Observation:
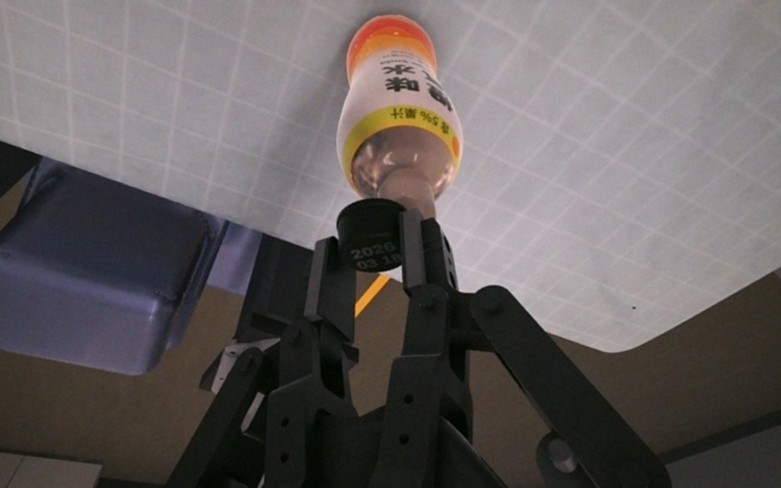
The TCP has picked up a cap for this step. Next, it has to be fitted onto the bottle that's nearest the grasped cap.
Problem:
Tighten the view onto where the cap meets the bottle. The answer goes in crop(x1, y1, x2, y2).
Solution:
crop(250, 100, 490, 340)
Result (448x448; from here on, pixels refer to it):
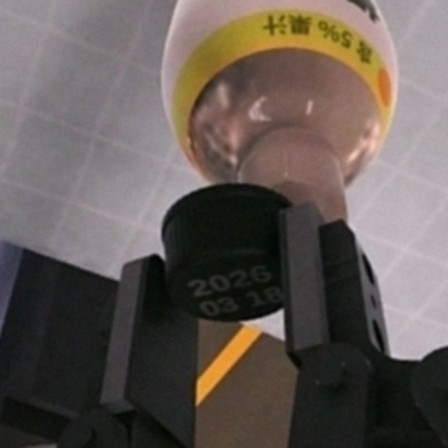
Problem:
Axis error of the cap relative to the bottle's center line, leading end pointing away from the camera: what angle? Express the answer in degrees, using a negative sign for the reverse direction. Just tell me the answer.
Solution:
-12
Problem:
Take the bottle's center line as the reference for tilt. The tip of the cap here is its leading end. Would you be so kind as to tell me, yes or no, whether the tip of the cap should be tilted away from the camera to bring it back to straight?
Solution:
Yes
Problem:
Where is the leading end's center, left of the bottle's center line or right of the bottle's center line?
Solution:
left
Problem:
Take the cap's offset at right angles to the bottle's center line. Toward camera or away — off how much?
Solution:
4.8 mm toward the camera.
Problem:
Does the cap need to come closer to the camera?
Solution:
No.
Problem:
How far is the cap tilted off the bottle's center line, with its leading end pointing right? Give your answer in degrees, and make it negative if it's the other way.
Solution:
-2
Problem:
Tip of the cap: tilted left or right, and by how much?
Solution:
Left by 2°
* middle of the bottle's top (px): (293, 223)
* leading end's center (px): (231, 227)
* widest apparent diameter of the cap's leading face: 140 px
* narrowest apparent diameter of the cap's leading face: 84 px
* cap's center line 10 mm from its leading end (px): (233, 264)
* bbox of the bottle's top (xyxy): [239, 180, 347, 262]
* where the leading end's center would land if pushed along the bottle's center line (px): (231, 210)
